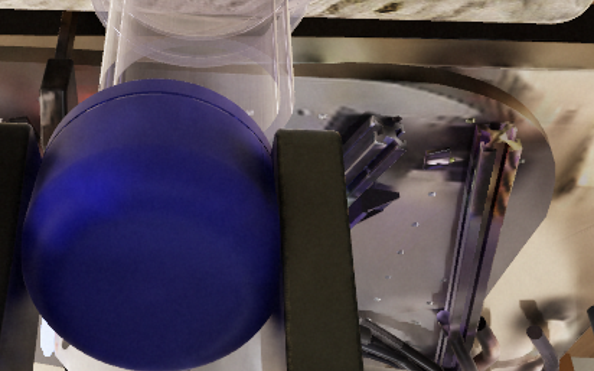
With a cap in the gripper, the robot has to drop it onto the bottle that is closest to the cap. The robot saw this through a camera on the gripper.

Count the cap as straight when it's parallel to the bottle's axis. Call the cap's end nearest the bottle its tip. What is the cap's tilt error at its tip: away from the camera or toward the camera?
The tip is off by 25.5° away from the camera.
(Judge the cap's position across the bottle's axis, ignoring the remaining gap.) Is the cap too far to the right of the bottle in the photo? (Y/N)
N
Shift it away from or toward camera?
Toward
